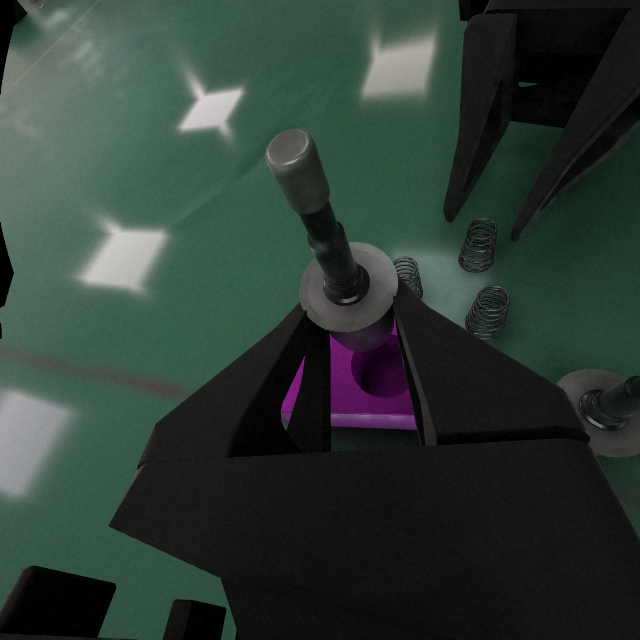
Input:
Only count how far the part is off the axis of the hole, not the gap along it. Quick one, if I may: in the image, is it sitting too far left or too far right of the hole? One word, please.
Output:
left
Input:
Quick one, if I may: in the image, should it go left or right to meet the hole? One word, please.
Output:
right
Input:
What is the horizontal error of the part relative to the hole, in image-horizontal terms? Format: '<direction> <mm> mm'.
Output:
left 3.1 mm
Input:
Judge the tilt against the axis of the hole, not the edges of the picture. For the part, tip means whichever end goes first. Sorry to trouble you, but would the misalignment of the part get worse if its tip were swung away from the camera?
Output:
Yes
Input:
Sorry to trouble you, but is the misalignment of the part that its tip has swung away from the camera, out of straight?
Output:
Yes
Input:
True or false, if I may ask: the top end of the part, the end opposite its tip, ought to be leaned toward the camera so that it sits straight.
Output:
False
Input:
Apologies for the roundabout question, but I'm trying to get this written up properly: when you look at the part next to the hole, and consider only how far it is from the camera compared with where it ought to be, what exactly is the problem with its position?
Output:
It's too far from the camera
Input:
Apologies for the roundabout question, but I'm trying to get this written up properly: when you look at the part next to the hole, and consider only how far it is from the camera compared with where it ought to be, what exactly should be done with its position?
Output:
Move it closer to the camera
